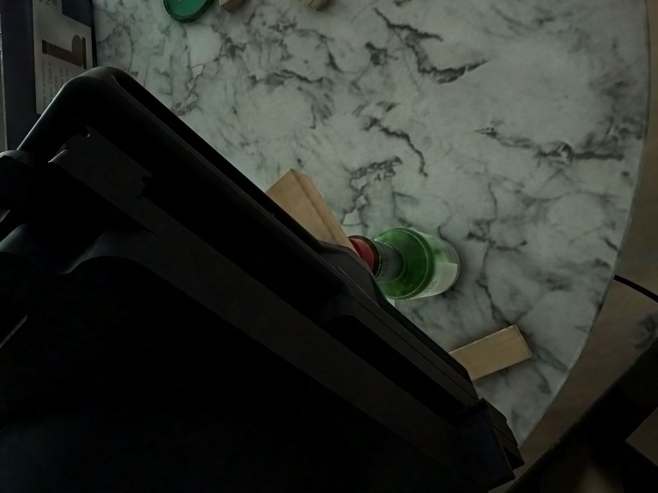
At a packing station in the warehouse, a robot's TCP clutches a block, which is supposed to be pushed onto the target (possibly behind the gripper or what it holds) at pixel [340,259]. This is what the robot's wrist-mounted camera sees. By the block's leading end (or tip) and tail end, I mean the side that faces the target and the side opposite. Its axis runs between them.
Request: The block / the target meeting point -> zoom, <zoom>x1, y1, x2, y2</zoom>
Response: <zoom>210, 150, 460, 400</zoom>
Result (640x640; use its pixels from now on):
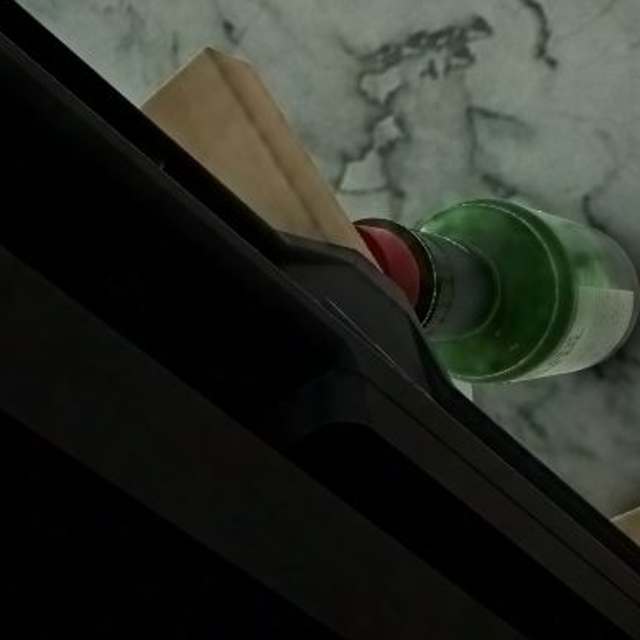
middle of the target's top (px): (333, 281)
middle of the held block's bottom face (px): (306, 283)
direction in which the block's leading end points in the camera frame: [0.45, 0.05, 0.89]
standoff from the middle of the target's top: 26.0 mm
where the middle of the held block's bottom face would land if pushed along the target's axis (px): (370, 286)
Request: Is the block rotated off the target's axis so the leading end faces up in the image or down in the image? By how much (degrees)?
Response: 0 degrees
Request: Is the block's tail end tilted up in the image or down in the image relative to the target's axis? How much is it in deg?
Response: 0 degrees
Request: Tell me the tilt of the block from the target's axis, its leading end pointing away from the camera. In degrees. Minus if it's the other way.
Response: 1
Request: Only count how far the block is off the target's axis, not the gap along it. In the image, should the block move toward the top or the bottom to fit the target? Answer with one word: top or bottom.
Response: top
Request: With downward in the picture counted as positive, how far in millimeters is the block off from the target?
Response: +0.7 mm
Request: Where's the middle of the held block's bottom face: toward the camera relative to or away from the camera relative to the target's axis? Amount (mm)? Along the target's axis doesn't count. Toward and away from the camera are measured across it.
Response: toward, 7.8 mm
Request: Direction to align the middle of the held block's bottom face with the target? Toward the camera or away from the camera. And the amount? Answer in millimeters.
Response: away, 7.8 mm
